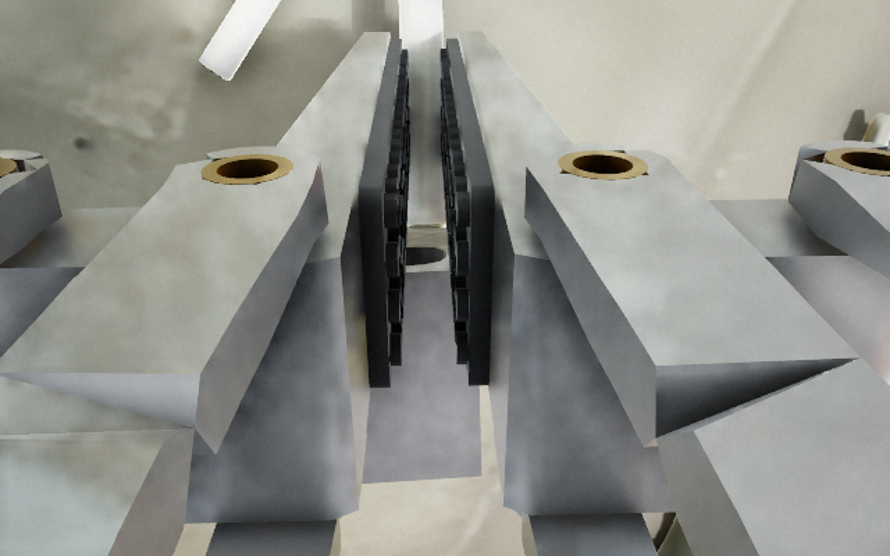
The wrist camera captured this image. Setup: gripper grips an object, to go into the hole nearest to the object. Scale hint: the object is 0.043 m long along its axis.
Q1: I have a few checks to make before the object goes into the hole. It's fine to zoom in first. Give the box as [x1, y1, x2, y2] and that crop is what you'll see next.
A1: [280, 20, 580, 320]
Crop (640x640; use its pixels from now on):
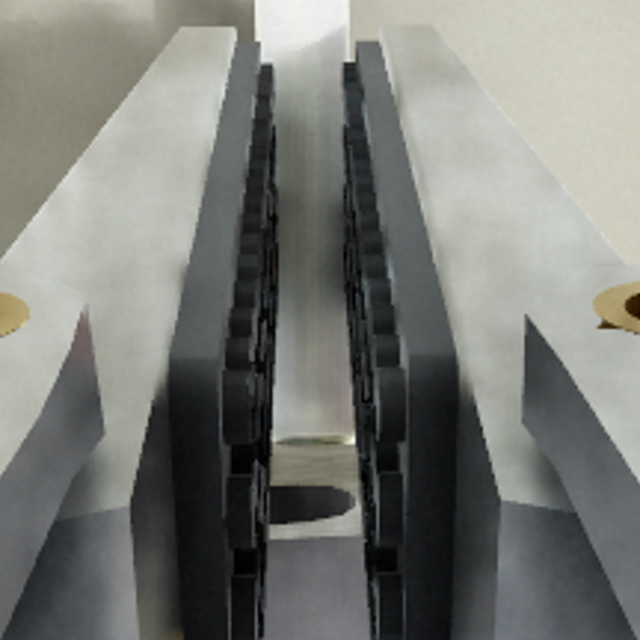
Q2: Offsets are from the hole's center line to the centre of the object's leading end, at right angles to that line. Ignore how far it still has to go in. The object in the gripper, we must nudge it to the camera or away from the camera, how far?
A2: To the camera, 7 mm.
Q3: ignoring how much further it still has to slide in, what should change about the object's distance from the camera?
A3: make it closer
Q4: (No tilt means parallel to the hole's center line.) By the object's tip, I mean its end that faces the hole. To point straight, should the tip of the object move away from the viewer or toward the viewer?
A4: away
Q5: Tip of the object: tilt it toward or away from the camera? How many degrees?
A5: Away, 21°
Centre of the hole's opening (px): (271, 504)
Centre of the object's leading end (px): (315, 442)
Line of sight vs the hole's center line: 74°
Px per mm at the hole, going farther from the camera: 3.4
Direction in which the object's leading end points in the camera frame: [0.03, 1.00, -0.07]
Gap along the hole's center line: 3 mm
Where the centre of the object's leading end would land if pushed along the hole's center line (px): (317, 479)
